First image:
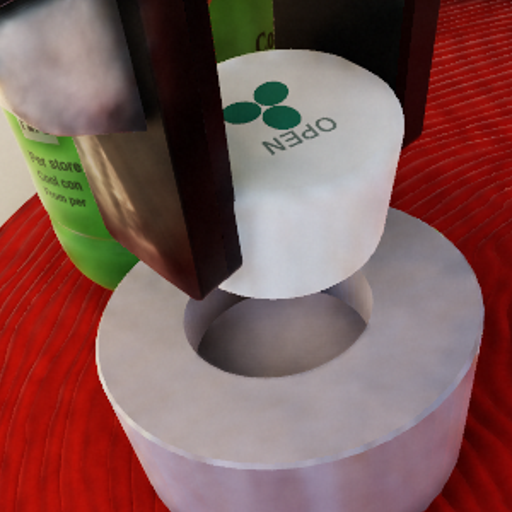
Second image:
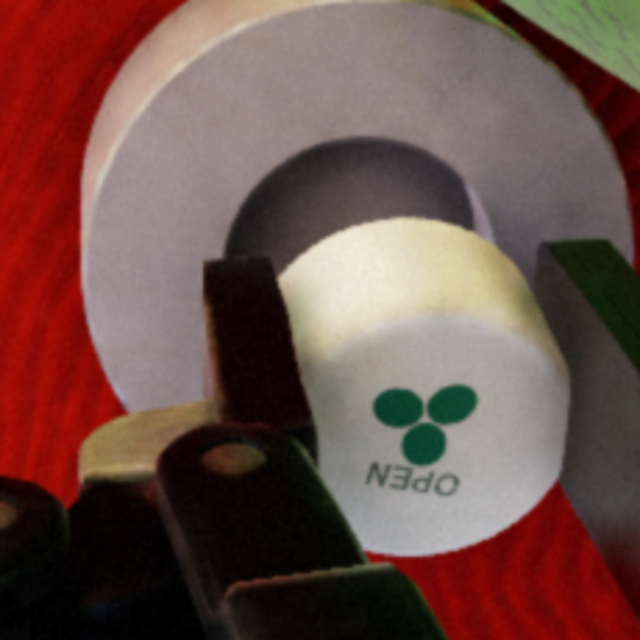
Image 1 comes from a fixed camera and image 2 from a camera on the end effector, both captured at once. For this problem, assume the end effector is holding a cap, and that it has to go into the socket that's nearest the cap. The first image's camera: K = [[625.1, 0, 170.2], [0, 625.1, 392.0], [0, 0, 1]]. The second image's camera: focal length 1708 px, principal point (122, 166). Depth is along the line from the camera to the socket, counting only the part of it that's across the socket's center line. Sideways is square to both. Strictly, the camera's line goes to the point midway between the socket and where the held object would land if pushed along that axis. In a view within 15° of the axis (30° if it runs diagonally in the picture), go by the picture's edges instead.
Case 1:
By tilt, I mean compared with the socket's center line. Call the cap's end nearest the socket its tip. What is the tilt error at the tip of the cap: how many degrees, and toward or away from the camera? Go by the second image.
10° toward the camera
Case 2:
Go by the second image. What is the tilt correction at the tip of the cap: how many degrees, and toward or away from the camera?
10° away from the camera
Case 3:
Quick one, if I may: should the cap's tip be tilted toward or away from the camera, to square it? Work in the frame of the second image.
Away
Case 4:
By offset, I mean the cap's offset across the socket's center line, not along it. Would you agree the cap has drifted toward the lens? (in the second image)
No
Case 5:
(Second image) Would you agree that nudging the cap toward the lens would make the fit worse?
No
